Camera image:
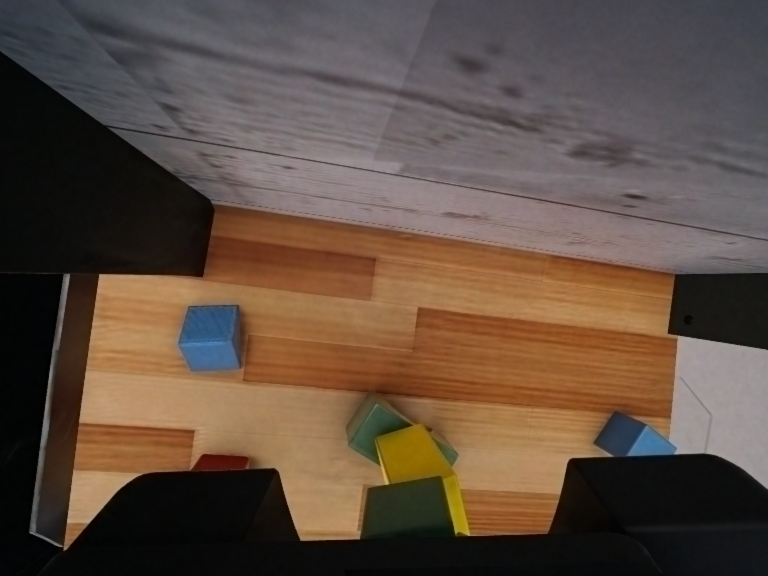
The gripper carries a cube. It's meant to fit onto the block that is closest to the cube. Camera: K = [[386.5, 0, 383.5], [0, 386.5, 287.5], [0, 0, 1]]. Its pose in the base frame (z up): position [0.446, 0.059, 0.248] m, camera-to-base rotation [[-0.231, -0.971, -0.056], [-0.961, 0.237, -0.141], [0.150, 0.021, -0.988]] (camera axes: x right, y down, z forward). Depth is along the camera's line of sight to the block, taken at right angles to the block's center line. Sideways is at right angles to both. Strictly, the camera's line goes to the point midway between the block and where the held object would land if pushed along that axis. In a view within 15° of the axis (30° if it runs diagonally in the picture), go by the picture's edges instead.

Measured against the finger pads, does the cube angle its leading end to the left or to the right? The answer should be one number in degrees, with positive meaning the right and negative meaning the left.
0

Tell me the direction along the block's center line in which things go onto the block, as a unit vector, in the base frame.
[0.00, 0.00, -1.00]

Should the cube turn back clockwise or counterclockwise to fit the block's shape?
counterclockwise

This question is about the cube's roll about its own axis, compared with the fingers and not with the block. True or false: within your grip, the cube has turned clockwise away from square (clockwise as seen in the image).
False

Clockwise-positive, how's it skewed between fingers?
-8°

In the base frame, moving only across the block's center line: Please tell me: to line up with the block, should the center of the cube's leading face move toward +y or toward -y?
-y

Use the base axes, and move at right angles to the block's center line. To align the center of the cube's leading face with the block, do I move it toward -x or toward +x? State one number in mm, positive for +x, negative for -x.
-12

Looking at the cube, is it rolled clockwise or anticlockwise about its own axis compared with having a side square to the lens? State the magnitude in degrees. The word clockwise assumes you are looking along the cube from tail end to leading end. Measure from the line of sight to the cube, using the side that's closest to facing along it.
anticlockwise, 7°

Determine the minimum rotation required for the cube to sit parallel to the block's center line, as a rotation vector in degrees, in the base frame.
[10, -2, 0]

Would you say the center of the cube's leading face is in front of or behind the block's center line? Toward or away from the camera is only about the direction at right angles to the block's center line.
in front

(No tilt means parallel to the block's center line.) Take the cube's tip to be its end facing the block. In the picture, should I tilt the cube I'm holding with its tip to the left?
Yes
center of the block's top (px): [432, 516]
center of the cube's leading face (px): [410, 517]
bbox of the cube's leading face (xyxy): [365, 473, 455, 560]
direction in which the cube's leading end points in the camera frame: [0.03, -0.02, 1.00]
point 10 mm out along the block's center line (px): [439, 531]
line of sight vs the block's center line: 35°
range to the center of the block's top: 19.1 cm
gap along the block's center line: 14 mm
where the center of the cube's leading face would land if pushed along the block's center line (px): [403, 496]
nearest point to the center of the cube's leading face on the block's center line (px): [442, 538]
